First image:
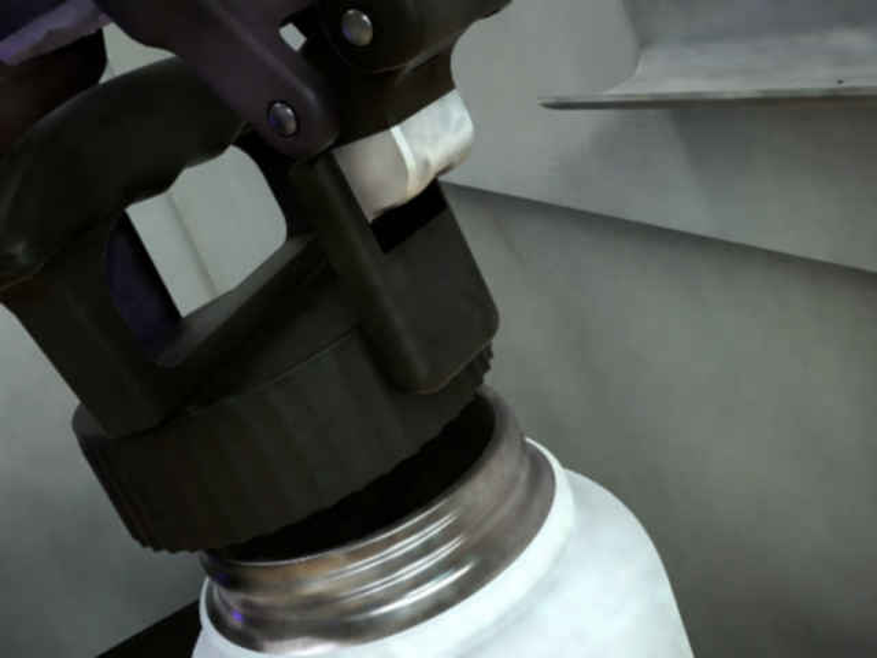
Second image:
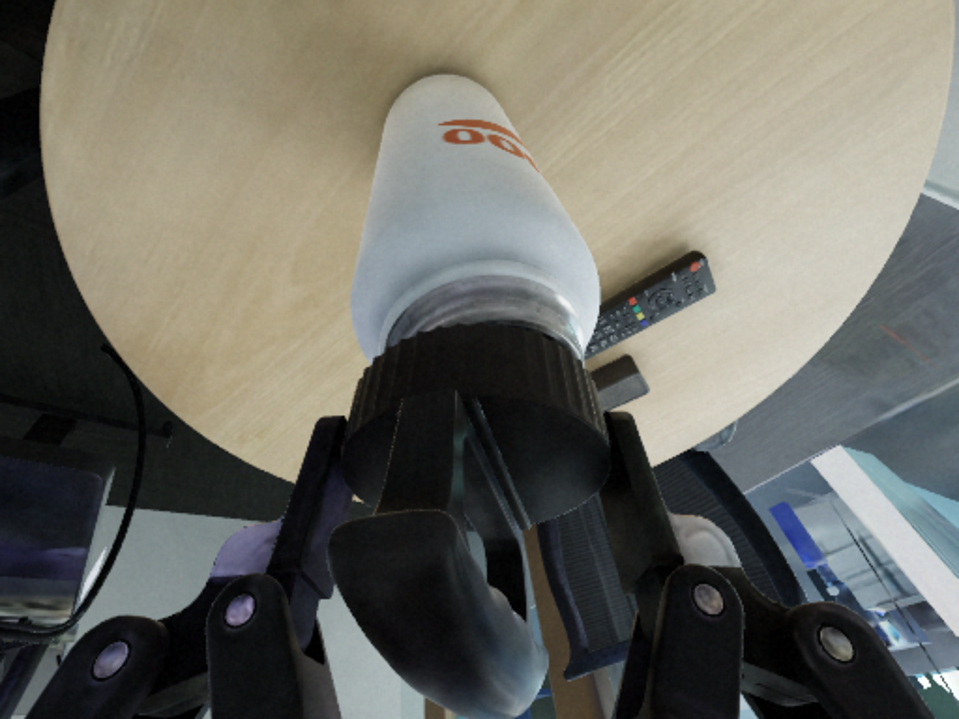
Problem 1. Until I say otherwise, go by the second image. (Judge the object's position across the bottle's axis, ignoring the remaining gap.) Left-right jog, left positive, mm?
-5.4 mm

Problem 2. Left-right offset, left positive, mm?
5.4 mm

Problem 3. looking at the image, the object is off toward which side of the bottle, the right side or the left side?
the left side

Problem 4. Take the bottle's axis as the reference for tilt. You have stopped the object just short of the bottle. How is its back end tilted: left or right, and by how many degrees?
Left, 6°
